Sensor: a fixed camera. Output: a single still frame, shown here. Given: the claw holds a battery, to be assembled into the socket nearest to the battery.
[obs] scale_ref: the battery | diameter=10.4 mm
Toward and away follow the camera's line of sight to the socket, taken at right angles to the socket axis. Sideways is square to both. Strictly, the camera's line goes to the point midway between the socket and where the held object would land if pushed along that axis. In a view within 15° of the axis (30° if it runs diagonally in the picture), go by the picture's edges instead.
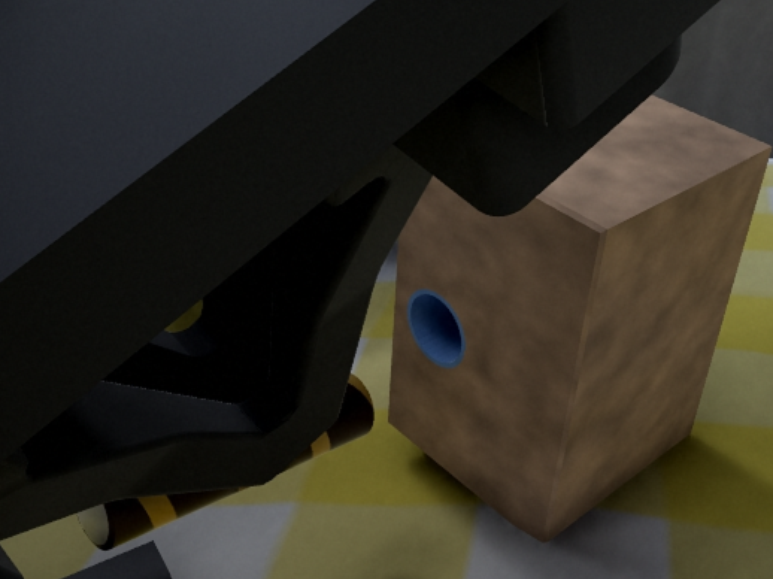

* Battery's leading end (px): (358, 401)
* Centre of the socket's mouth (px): (435, 328)
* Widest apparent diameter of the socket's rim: 74 px
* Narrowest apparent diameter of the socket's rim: 42 px
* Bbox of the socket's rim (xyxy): [410, 294, 461, 363]
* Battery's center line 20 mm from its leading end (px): (253, 444)
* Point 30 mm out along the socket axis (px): (279, 409)
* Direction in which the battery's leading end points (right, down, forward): [0.67, -0.19, 0.72]
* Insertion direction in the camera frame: [0.71, -0.32, 0.62]
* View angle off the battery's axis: 53°
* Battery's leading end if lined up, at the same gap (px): (365, 364)
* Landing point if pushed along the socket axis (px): (426, 364)
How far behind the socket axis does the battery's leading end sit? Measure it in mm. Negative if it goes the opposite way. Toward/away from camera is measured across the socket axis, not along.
7
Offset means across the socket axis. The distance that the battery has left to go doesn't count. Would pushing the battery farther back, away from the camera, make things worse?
Yes
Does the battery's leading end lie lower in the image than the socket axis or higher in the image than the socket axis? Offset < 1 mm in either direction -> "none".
Lower
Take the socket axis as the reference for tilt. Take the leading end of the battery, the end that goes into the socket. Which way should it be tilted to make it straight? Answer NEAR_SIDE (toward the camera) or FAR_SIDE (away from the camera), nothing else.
NEAR_SIDE
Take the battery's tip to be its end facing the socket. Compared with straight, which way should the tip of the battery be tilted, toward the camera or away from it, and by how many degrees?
Toward the camera, 8°
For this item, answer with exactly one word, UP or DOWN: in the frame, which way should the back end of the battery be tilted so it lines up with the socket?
DOWN
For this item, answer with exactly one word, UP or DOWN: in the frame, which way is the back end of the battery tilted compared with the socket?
UP
